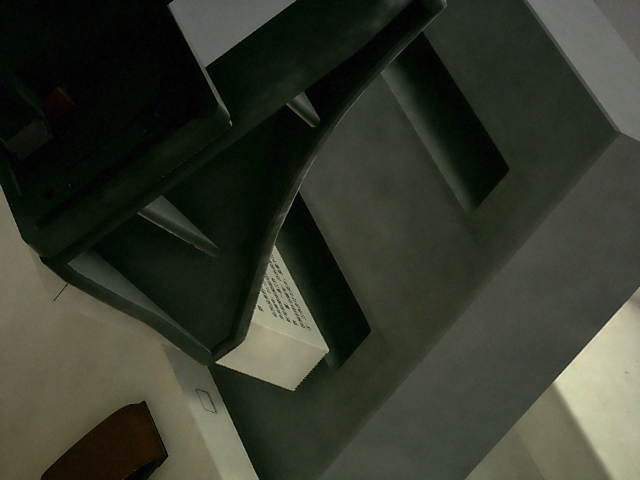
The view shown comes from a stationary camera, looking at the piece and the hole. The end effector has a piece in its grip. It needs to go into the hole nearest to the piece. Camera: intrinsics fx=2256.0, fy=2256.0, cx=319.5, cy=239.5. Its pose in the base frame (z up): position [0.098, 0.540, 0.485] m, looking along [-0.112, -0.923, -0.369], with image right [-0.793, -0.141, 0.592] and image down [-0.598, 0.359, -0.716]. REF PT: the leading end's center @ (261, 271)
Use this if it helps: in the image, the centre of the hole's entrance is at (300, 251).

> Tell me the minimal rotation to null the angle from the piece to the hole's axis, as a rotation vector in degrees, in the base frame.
[-1, 1, 0]
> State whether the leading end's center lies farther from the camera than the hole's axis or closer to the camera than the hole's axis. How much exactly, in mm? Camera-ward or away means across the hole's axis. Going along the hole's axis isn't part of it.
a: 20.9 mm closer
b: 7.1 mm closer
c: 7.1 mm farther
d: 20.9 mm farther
c
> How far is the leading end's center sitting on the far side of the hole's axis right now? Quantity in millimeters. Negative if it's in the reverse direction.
7.1
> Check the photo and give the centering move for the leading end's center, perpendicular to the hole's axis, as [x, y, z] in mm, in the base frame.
[-1.2, 1.8, 10.8]
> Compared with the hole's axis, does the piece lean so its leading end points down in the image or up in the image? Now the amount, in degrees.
1° down
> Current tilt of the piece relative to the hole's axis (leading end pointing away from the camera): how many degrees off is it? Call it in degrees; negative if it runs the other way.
1
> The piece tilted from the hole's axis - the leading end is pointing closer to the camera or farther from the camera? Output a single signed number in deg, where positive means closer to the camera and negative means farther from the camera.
-1
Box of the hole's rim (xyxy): [235, 137, 372, 375]
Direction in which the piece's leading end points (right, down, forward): [0.71, 0.30, 0.63]
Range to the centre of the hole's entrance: 58.3 cm
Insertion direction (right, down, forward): [0.73, 0.29, 0.62]
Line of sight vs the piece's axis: 52°
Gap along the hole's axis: 4.1 mm
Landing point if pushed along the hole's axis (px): (273, 275)
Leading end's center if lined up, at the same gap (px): (288, 246)
